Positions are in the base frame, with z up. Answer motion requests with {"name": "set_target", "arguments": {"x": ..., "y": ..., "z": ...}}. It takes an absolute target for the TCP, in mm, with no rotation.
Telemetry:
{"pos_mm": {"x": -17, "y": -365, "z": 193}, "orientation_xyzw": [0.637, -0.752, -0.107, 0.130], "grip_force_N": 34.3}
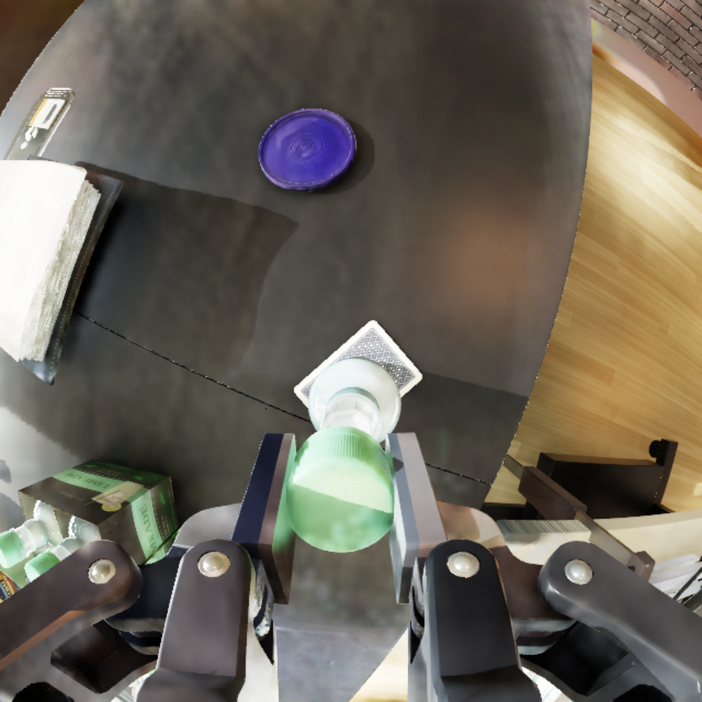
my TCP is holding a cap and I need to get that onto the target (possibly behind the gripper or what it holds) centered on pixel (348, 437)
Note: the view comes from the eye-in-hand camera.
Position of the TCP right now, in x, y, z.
{"x": -17, "y": -365, "z": 193}
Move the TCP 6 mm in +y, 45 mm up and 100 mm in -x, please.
{"name": "set_target", "arguments": {"x": -117, "y": -359, "z": 238}}
